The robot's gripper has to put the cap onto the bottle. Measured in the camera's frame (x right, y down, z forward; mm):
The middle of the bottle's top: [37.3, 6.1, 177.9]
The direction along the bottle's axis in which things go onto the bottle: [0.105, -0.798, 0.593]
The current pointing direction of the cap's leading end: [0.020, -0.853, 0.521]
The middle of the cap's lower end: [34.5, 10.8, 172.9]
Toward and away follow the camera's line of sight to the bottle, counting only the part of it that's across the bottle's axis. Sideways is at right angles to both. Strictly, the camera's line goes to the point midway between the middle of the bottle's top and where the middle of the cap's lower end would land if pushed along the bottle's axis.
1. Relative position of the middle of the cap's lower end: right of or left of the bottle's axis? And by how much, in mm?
left, 1.9 mm

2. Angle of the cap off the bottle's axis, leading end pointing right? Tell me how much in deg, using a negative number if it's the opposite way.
-4

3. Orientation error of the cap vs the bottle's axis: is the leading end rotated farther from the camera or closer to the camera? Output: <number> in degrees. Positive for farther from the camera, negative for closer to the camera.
-6

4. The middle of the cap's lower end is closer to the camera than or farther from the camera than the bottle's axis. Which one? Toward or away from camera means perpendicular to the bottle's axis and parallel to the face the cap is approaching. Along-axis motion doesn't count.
closer
